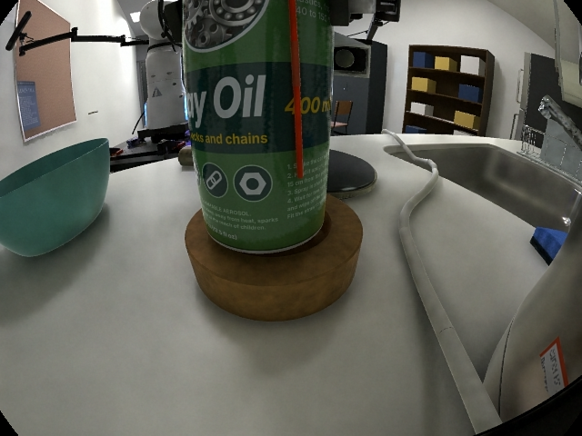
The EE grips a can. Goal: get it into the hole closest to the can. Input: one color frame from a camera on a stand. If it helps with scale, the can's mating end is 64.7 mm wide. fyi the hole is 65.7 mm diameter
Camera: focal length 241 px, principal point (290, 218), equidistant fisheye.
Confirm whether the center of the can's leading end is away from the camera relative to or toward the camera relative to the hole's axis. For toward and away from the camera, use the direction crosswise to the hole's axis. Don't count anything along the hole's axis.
Toward
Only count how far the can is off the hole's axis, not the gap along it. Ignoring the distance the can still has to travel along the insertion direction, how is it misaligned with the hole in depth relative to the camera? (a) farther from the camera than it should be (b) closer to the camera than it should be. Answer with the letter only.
b
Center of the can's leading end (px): (264, 217)
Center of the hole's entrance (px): (273, 219)
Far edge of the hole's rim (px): (271, 194)
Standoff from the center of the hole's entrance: 3.1 mm
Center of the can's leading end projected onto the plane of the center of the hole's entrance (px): (264, 222)
